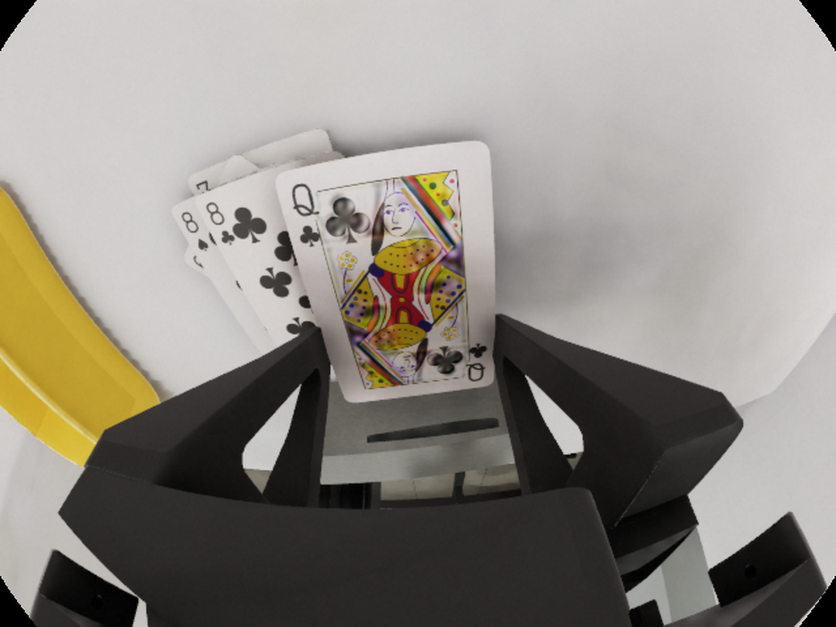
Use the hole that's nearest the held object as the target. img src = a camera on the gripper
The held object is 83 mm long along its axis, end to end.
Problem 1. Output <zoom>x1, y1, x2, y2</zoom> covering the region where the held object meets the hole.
<zoom>200, 30, 670, 500</zoom>
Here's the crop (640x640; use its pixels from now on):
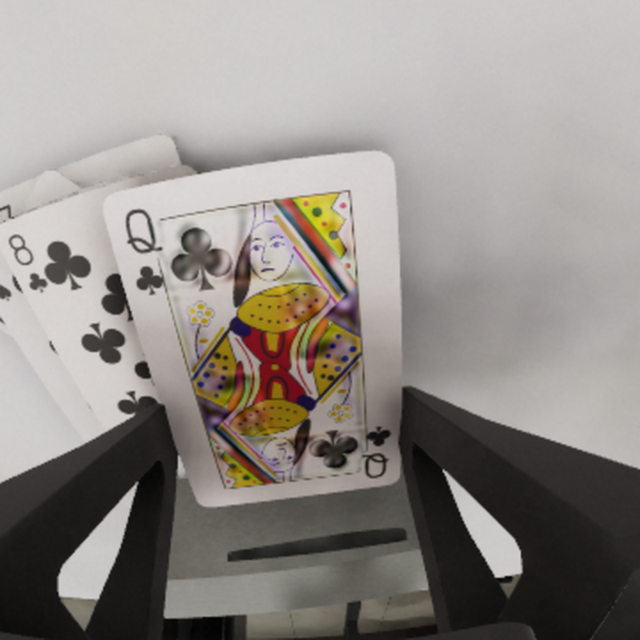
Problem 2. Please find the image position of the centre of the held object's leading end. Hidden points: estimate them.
[299, 497]
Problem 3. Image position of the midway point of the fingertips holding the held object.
[285, 417]
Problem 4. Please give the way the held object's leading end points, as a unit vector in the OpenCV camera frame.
[0.13, 0.82, 0.56]
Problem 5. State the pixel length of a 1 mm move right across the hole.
3.0
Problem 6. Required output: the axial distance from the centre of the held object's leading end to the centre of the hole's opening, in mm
34.2
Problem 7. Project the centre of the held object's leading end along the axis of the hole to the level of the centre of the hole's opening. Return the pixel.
[315, 551]
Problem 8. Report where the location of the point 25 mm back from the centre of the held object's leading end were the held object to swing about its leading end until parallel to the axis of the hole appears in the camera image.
[281, 438]
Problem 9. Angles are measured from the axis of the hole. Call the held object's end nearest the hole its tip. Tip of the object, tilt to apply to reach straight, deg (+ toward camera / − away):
-9°
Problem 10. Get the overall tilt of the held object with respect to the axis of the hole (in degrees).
10
